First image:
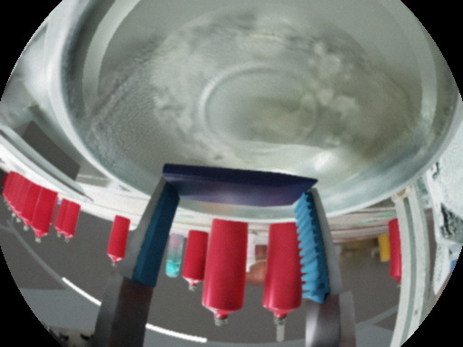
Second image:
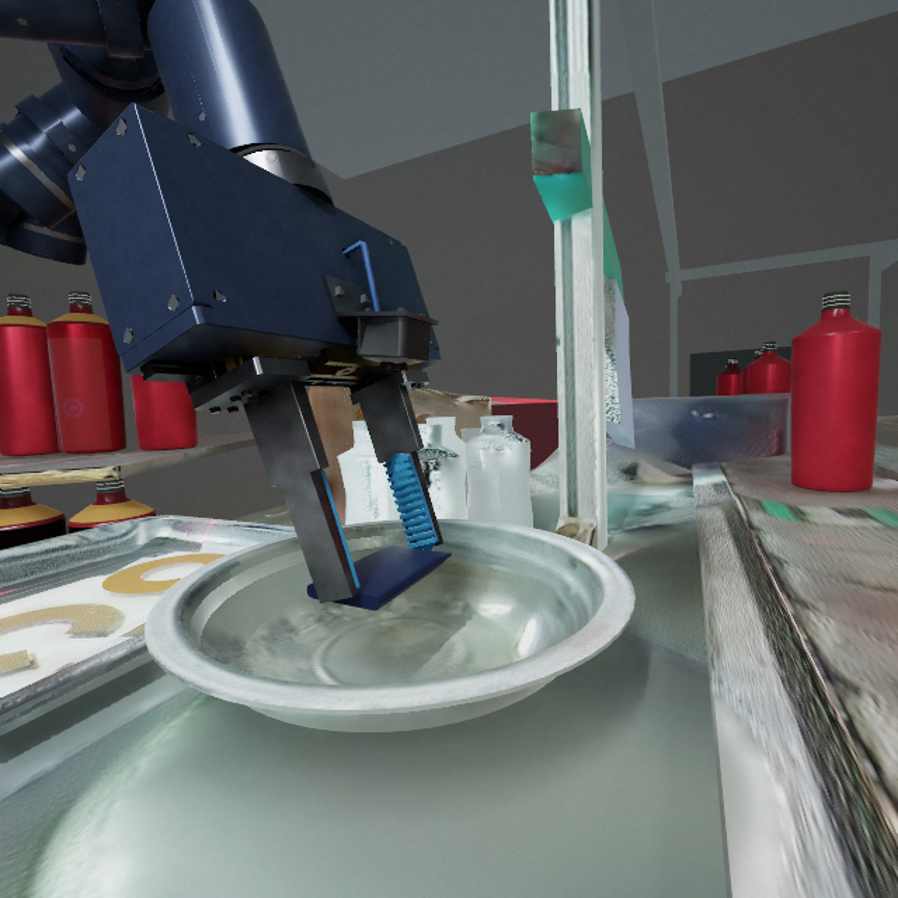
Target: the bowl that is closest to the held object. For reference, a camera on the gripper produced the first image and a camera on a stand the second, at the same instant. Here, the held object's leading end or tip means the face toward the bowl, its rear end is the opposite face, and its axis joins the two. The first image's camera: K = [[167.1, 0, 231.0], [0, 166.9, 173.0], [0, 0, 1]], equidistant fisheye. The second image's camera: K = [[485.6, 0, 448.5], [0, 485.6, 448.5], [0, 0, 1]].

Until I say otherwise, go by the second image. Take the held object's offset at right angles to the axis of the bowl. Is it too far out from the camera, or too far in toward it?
Too far in toward the camera, 10 mm.
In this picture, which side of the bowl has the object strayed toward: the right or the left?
It has strayed toward the left.
